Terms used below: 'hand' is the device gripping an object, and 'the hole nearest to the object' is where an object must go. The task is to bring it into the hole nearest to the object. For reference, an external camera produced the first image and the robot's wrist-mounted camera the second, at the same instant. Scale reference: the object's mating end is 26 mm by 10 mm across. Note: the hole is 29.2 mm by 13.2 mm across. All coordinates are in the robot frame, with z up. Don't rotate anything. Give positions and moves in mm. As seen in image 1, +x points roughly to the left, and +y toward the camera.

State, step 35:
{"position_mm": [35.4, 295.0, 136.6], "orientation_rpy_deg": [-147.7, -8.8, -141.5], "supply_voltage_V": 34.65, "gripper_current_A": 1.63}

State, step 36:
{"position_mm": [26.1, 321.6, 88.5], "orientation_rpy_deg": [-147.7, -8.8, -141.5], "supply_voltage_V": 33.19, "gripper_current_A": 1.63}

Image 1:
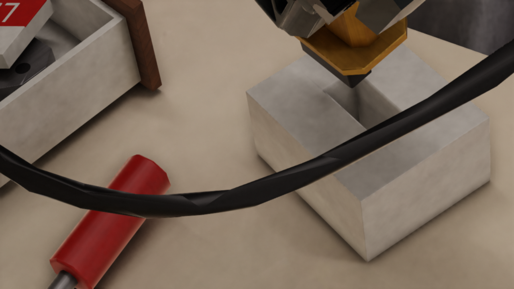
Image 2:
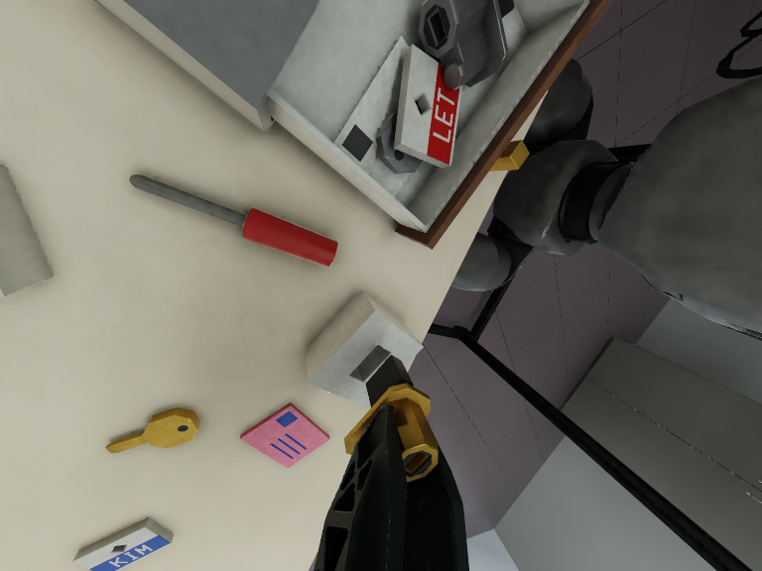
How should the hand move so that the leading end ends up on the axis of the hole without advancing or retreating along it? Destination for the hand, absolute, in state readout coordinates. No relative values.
[17.9, 325.2, 88.5]
